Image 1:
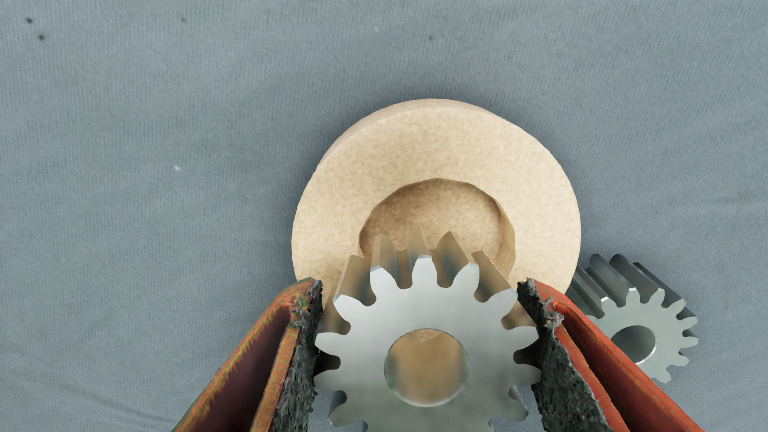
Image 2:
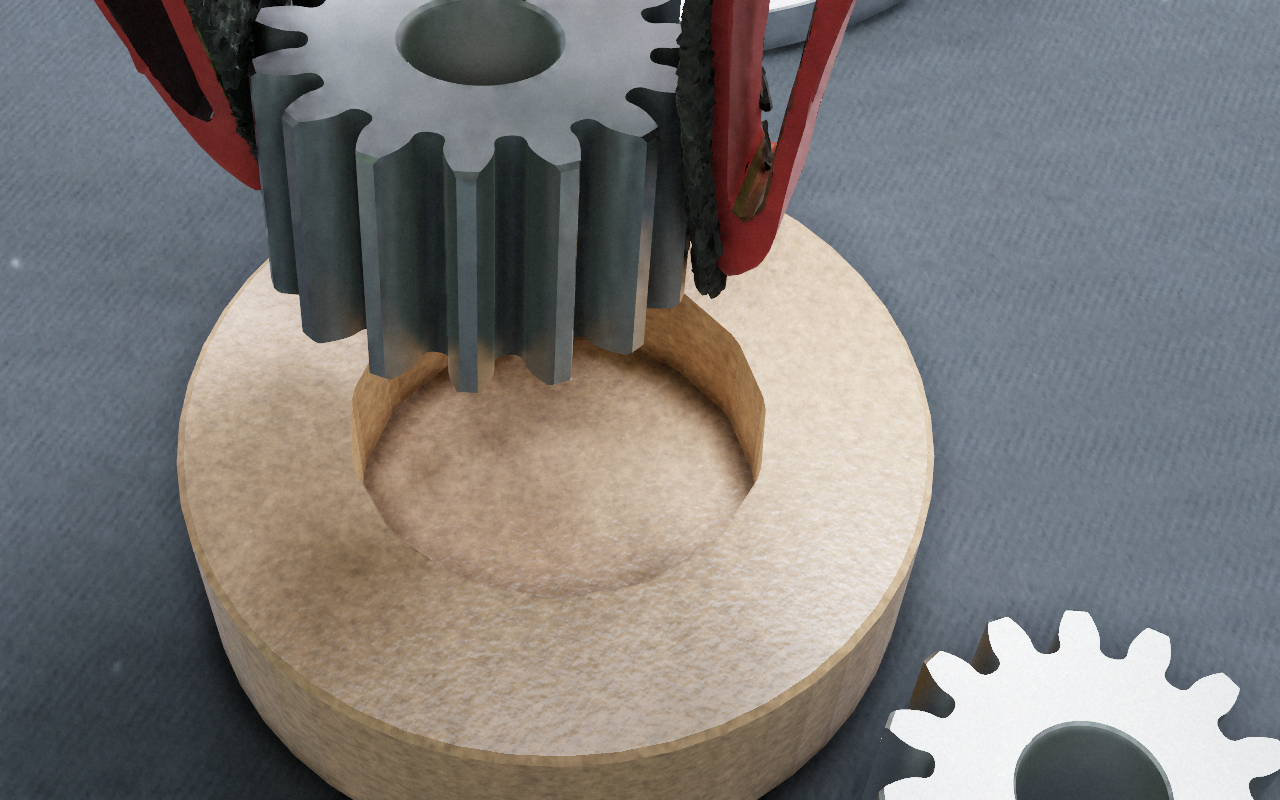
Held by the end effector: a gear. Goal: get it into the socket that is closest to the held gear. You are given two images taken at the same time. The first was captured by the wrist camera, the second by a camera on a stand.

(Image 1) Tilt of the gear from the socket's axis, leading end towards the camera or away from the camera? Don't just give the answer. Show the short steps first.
If it were straight, the gear would be seen about 34° from end-on
It's seen about 24° from end-on
Its back end leans 34 - 24 = 10° towards the camera, so its leading end points away from the camera
Answer: Away
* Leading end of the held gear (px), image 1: (417, 312)
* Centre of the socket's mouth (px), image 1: (436, 255)
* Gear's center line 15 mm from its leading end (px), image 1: (422, 341)
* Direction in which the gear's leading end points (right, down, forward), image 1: [0.01, -0.19, 0.98]
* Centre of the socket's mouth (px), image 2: (559, 416)
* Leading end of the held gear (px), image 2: (481, 252)
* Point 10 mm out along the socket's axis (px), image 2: (559, 362)
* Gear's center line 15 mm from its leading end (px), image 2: (481, 130)
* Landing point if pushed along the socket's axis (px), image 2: (490, 412)
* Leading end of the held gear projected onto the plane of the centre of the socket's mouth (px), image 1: (410, 260)
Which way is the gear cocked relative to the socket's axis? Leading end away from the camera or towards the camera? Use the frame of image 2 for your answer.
Towards
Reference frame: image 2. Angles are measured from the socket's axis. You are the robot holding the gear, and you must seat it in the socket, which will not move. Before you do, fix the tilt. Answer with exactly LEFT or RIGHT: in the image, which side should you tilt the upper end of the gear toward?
LEFT
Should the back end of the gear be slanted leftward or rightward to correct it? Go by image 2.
It should be slanted leftward.
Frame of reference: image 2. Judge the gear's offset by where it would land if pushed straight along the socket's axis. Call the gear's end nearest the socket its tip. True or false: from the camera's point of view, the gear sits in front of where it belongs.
False
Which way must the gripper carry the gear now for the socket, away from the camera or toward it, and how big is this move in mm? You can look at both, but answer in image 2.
Toward the camera, 0.8 mm.
